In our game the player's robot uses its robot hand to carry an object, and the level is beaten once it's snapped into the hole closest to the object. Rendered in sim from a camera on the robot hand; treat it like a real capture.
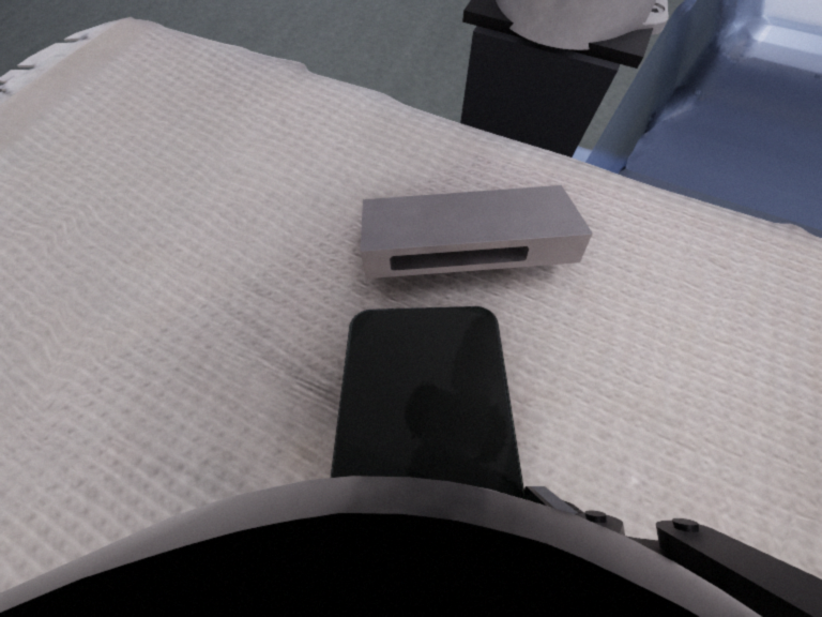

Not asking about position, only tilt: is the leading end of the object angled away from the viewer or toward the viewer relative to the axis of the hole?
Toward

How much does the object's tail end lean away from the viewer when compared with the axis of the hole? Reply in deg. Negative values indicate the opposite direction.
6

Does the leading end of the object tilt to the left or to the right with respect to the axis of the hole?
Right

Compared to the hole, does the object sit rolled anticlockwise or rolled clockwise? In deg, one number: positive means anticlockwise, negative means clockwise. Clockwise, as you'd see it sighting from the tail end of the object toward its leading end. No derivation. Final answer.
1

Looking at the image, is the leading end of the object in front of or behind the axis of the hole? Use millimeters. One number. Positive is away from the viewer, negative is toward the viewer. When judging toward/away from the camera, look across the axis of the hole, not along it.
3.5

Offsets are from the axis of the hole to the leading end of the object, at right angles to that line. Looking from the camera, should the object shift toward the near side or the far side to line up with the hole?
Near side

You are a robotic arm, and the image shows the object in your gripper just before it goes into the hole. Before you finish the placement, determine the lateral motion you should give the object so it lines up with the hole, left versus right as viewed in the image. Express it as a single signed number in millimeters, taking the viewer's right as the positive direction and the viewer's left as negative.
+24.1 mm

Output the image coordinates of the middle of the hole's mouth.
(459, 258)

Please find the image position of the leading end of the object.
(422, 309)

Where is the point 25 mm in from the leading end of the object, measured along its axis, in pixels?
(423, 352)

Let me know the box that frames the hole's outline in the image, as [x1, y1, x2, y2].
[389, 246, 529, 270]

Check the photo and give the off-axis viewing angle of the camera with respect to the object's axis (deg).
57

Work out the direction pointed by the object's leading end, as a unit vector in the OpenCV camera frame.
[0.01, -0.84, 0.55]

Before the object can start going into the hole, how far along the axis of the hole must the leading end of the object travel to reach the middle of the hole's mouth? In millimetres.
30.5 mm

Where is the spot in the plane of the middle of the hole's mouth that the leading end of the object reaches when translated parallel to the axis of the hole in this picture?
(418, 270)

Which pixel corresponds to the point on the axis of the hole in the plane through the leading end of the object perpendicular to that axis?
(467, 298)
